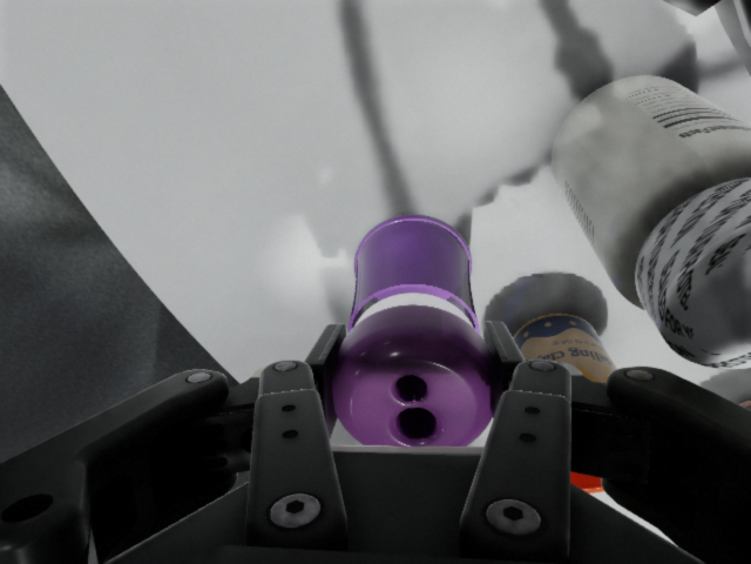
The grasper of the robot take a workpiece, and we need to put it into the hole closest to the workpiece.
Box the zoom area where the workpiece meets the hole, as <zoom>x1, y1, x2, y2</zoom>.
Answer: <zoom>330, 190, 580, 440</zoom>
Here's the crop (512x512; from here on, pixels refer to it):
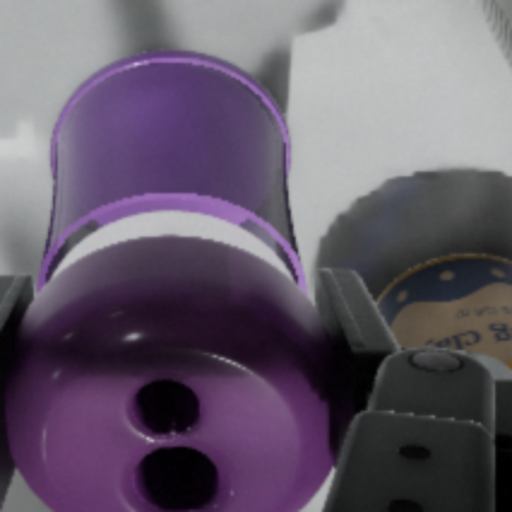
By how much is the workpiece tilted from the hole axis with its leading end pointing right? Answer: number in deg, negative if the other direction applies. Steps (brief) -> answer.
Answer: Leading end at (171, 325)
20 mm back along its center line: (171, 410)
If it were straight, that would be at (172, 426)
The difference has a component of 1.2 px left
At about 7.34 px/mm, that's 1.2 / 7.34 = 0.2 mm
Its tail end leans asin(0.2 / 20) = 1° that way, so its leading end points right
So: 1
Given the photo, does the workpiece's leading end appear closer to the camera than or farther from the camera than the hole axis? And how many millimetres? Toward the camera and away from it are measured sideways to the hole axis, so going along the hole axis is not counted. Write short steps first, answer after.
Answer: Leading end at (171, 325), hole at (170, 301)
Gap along the axis ≈ 8.2 mm
Pushed straight in, it lands at (171, 289)
Its miss has a component of 11.9 px closer to the camera
Scale that way ≈ 4.67 px/mm
Offset = 11.9 / 4.67 = 2.5 mm
So: closer, 2.5 mm
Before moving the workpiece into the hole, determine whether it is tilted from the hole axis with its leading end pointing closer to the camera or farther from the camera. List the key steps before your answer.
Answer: Leading end at (171, 325)
20 mm back along its center line: (171, 410)
If it were straight, that would be at (172, 426)
The difference has a component of 14.7 px closer to the camera
At about 4.97 px/mm, that's 14.7 / 4.97 = 3.0 mm
Its tail end leans asin(3.0 / 20) = 9° that way, so its leading end points farther from the camera
So: farther
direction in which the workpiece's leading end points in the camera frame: [0.07, -0.46, 0.89]
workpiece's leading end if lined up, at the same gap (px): (170, 337)
